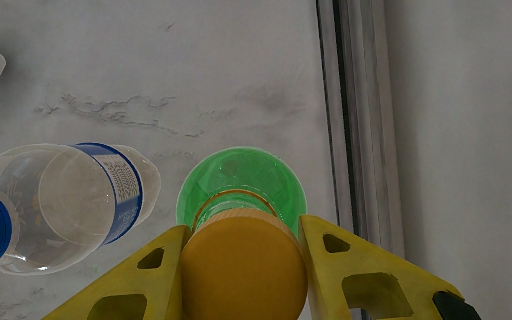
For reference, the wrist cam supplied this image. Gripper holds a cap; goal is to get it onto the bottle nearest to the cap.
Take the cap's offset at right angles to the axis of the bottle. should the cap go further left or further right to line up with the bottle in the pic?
further left
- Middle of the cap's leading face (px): (243, 268)
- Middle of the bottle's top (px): (234, 243)
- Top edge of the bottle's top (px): (234, 202)
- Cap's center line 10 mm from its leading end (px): (241, 281)
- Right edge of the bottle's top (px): (275, 243)
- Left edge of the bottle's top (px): (192, 243)
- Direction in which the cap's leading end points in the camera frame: [0.02, -0.01, 1.00]
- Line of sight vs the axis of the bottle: 14.2°
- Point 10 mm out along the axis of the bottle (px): (232, 251)
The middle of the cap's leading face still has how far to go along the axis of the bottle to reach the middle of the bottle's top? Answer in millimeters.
Can't tell exactly from nearly end-on: probably 14 to 27 mm. A side view would settle it.
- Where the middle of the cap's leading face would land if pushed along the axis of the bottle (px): (246, 245)
